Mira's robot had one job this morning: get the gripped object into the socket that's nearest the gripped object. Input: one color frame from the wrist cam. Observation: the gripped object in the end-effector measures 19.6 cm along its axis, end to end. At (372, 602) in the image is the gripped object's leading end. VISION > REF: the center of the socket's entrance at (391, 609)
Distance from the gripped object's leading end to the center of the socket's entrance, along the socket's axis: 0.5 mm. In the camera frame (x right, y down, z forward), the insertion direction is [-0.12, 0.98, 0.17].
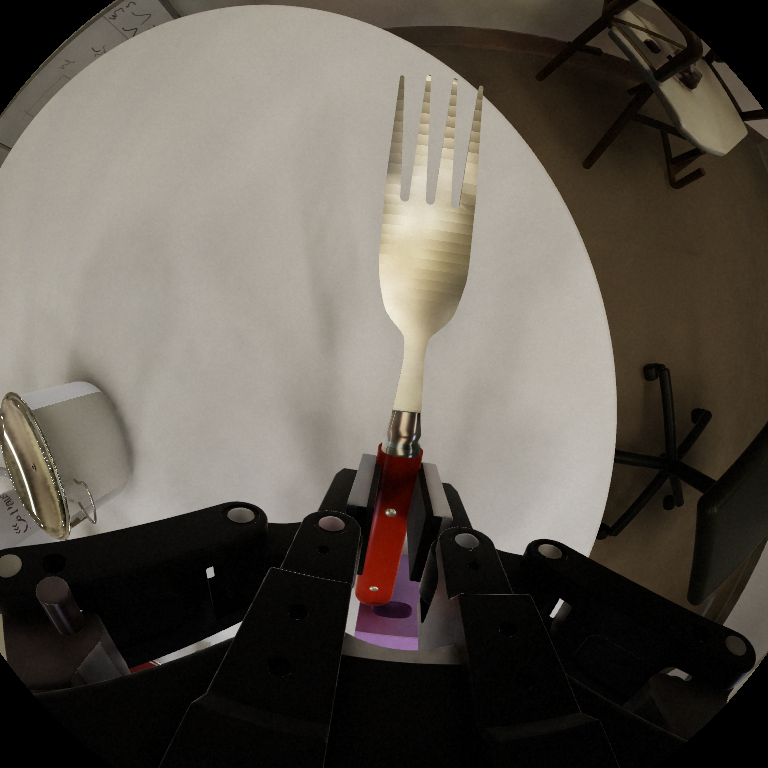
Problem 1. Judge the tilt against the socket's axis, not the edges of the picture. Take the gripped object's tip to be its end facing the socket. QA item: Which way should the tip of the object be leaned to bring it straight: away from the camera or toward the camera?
The tip should be leaned 11° toward the camera.
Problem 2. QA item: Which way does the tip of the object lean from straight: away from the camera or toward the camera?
The tip leans 11° away from the camera.
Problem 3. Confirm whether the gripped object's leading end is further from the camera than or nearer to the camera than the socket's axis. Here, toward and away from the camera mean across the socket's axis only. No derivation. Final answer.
Further
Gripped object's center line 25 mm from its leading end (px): (376, 574)
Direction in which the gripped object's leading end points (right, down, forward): [-0.10, 0.93, 0.35]
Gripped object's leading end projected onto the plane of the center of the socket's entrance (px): (372, 602)
